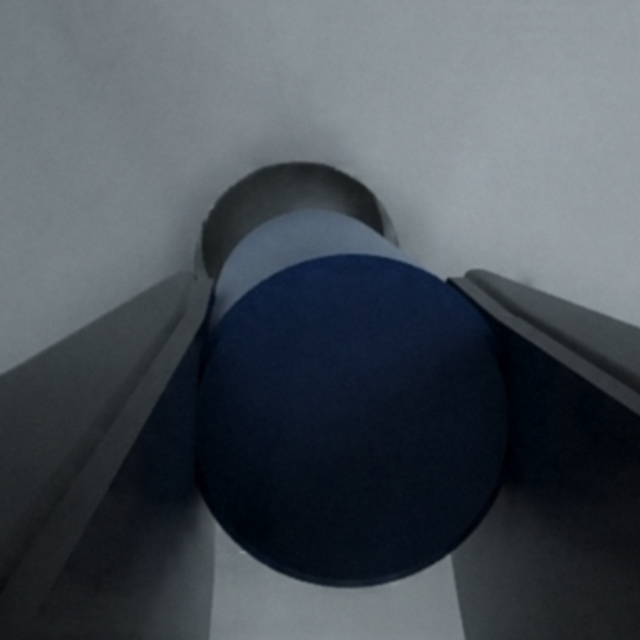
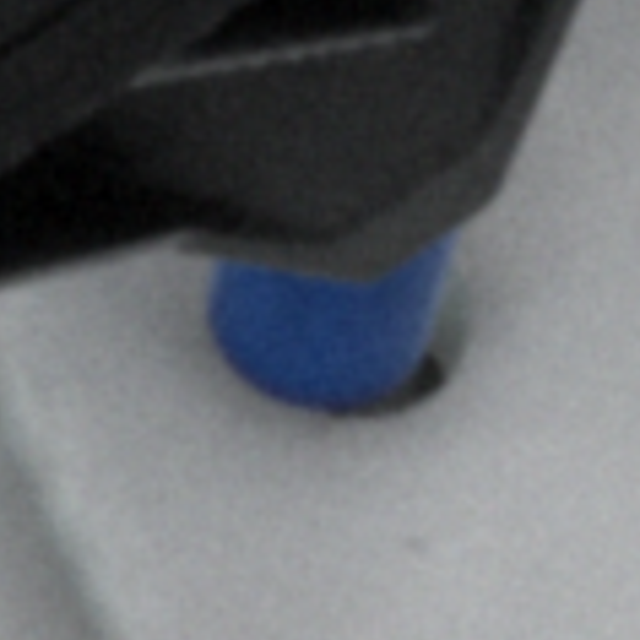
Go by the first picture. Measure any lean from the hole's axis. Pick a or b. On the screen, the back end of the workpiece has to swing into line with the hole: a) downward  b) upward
a
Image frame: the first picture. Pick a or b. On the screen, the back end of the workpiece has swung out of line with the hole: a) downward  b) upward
b
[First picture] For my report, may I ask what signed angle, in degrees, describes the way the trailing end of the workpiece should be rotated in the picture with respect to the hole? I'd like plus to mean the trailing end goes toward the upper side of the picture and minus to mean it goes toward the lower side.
-3°
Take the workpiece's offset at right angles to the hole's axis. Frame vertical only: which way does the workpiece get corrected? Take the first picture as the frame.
Toward the top
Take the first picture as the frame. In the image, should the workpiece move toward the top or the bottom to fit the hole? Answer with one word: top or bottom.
top
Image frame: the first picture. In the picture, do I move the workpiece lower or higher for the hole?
Move it higher in the picture.
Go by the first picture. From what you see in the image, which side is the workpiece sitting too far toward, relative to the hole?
The right
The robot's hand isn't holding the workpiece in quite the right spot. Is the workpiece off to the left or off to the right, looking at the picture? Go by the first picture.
It's off to the right.
